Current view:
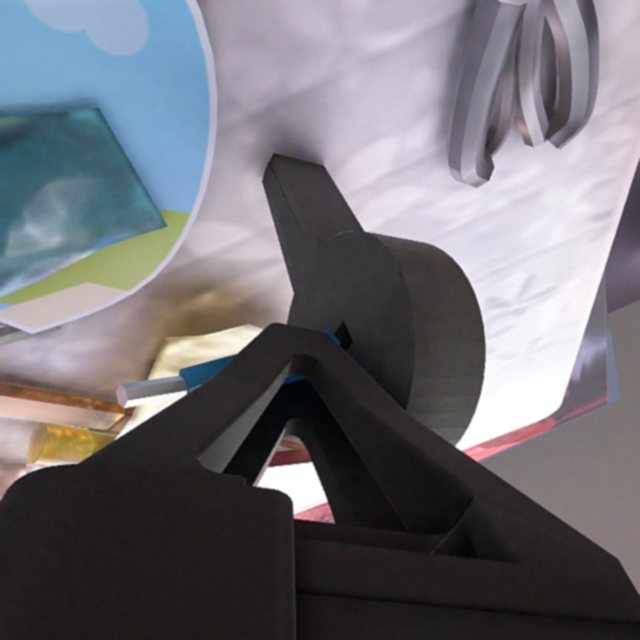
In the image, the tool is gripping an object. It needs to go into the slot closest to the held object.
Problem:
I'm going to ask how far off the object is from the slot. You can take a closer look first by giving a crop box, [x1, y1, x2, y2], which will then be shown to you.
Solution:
[120, 200, 420, 500]
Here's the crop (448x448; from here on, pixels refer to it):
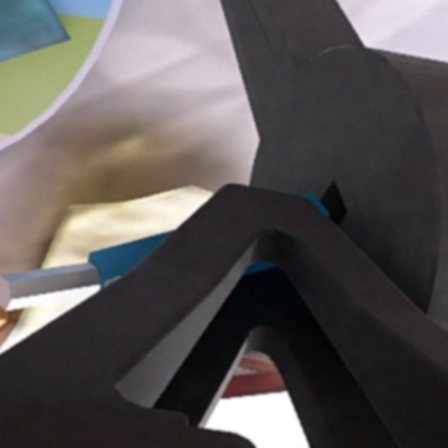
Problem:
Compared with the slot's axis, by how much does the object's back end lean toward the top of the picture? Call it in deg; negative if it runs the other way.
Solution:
-12
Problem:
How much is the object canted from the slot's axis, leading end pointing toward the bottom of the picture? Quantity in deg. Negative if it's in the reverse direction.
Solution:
-12
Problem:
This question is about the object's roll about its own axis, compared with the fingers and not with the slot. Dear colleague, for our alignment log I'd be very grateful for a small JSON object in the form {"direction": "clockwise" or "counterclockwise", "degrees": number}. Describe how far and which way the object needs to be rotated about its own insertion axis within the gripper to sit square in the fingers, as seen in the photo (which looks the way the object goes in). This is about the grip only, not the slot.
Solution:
{"direction": "counterclockwise", "degrees": 13}
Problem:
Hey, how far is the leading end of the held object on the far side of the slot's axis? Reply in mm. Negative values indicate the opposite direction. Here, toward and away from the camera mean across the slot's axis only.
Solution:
-1.9
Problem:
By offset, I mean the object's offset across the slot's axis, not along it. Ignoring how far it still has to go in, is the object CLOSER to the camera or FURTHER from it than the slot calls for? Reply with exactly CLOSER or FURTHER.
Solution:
CLOSER
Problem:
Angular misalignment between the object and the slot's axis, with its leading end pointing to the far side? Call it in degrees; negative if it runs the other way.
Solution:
13
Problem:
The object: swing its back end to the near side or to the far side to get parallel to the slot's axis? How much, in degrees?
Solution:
13° to the far side
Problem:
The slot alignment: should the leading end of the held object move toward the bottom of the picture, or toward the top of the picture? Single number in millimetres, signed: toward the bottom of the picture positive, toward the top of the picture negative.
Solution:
-0.6
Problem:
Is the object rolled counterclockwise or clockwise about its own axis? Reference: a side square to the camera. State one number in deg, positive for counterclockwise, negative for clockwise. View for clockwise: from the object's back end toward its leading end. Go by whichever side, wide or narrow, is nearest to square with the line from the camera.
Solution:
31
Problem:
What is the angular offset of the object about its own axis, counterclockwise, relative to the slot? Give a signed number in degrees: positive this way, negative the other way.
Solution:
1
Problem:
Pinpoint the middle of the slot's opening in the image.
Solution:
(320, 224)
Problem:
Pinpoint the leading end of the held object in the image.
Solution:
(309, 227)
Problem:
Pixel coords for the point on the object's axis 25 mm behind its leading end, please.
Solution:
(185, 256)
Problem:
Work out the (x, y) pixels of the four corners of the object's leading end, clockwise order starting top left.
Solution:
(319, 190), (335, 212), (299, 263), (285, 241)
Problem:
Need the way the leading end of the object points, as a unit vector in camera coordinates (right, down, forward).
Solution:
[0.74, -0.13, 0.67]
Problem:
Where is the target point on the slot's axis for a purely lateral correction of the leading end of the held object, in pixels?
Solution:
(304, 223)
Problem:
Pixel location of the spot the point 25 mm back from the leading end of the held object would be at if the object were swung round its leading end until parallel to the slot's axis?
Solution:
(167, 221)
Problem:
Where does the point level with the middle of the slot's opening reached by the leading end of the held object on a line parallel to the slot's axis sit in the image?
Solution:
(326, 228)
